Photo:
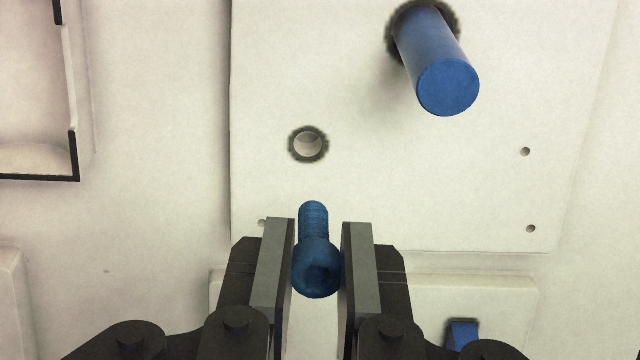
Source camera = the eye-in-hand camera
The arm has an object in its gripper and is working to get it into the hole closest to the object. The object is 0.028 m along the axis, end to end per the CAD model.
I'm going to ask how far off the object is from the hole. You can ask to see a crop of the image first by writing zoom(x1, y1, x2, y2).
zoom(170, 50, 450, 330)
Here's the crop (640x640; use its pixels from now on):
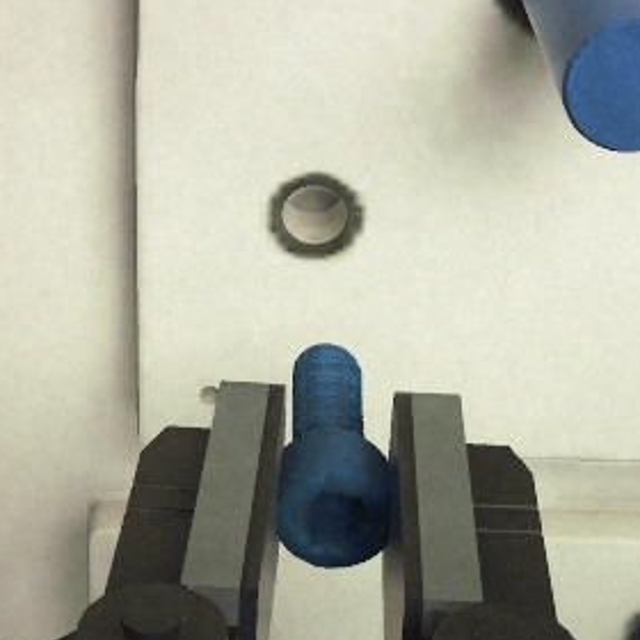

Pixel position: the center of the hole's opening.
(314, 217)

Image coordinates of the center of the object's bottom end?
(327, 372)

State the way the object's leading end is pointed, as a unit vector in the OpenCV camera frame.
[-0.04, -0.50, 0.86]

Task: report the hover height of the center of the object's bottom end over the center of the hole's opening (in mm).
44.4

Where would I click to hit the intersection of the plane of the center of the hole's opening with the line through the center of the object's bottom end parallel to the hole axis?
(315, 197)

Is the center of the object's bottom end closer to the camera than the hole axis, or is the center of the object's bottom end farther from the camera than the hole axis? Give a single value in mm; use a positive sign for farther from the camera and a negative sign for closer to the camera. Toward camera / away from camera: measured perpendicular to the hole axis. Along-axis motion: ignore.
-2.9

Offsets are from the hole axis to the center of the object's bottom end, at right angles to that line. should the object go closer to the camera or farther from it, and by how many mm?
farther from the camera, 2.9 mm

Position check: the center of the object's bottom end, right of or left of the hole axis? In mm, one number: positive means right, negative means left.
0.2

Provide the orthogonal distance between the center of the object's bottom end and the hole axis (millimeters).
2.9
